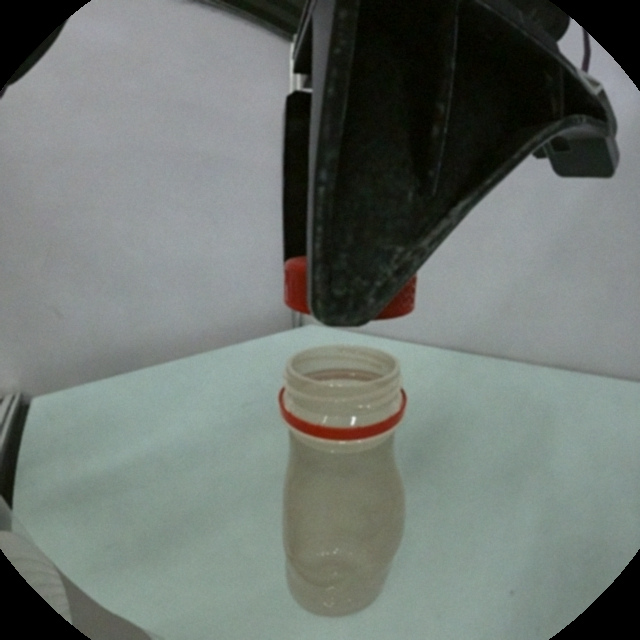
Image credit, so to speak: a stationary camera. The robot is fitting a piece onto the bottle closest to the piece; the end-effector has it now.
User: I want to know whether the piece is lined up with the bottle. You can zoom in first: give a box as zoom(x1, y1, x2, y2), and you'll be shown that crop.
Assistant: zoom(230, 220, 450, 440)
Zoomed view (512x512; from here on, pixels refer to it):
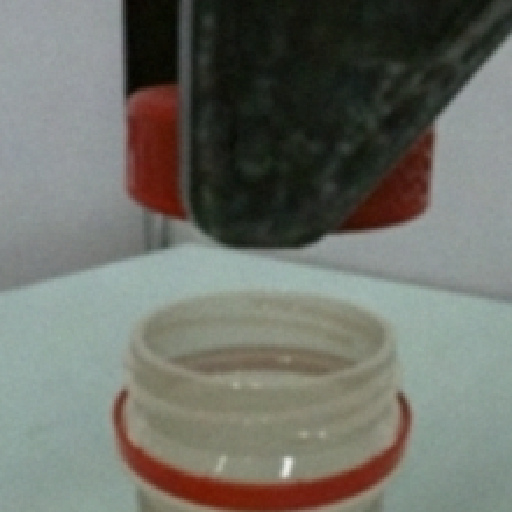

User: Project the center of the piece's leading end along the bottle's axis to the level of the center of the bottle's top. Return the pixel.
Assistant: (276, 312)

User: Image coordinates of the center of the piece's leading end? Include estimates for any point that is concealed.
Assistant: (277, 186)

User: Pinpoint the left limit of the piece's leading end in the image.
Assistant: (128, 179)

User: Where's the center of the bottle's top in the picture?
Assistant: (263, 327)

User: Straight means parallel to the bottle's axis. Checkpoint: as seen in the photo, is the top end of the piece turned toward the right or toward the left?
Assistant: right

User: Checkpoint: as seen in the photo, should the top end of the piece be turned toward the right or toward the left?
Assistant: left

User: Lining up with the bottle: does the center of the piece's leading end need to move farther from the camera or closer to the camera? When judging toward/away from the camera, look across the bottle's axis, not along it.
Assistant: Closer

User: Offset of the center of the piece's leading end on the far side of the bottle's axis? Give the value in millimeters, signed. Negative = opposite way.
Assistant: 6.3

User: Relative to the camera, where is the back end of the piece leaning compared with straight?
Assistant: Toward the camera

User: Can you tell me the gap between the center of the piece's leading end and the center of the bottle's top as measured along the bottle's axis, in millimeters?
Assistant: 17.5

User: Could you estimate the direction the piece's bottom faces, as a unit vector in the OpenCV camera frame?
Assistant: [-0.02, 0.95, 0.32]

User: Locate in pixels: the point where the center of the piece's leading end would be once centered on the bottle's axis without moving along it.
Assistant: (265, 192)

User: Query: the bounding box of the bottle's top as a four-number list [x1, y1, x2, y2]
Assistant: [130, 288, 396, 385]
